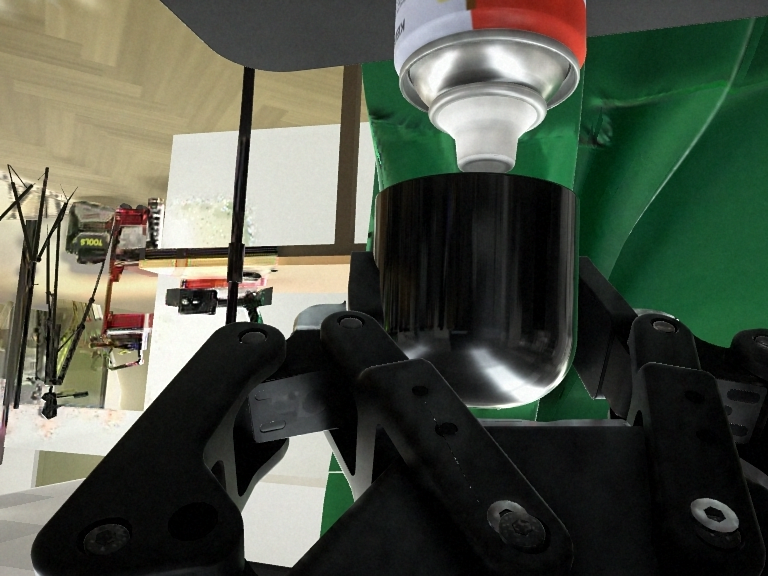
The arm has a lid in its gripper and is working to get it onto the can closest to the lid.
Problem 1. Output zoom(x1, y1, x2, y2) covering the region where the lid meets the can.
zoom(280, 100, 620, 440)
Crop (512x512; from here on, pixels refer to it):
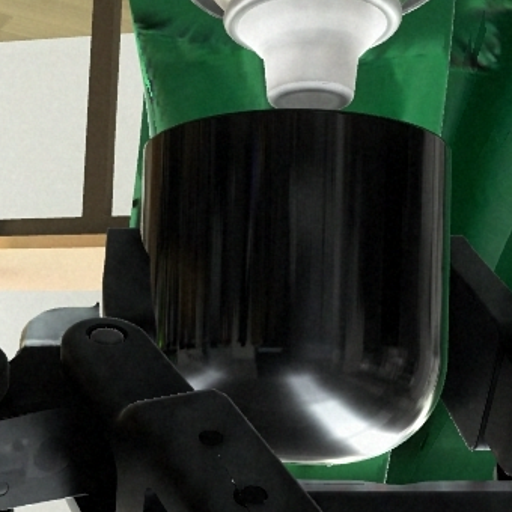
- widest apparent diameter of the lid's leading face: 308 px
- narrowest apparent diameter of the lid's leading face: 87 px
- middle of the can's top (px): (310, 102)

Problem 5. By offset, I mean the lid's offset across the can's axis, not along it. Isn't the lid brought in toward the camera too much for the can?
Yes

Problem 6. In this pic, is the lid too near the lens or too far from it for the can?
Too near
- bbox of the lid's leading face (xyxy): [143, 107, 451, 194]
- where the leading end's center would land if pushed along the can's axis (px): (294, 95)
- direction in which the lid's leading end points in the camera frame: [0.05, -0.99, 0.15]
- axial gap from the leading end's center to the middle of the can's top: 12 mm

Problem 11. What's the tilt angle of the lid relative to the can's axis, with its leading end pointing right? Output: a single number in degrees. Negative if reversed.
0.5
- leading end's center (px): (293, 158)
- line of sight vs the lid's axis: 73.8°
